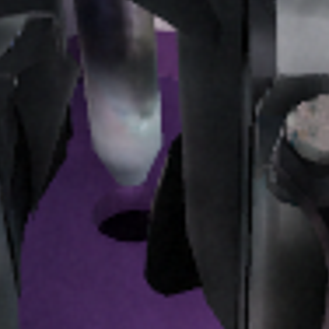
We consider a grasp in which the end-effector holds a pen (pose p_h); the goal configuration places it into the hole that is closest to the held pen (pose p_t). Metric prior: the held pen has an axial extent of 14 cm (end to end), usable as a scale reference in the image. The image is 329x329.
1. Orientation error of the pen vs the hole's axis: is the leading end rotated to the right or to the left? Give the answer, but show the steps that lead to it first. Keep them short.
Leading end at (131, 179)
30 mm back along its center line: (118, 59)
If it were straight, that would be at (129, 101)
The difference has a component of 10.8 px to the left
At about 7.1 px/mm, that's 10.8 / 7.1 = 1.5 mm
Its tail end leans asin(1.5 / 30) = 3° that way, so its leading end points to the right
Final answer: right

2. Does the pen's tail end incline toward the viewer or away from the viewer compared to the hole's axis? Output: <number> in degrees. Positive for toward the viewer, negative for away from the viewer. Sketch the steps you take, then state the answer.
Leading end at (131, 179)
30 mm back along its center line: (118, 59)
If it were straight, that would be at (129, 101)
The difference has a component of 44.7 px away from the viewer
At about 6.43 px/mm, that's 44.7 / 6.43 = 7.0 mm
Its tail end leans asin(7.0 / 30) = 13° that way, so its leading end points toward the viewer
Final answer: -13
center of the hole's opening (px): (134, 213)
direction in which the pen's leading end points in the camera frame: [0.02, 0.73, 0.68]
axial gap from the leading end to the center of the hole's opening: 14.8 mm
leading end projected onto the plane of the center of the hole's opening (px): (131, 210)
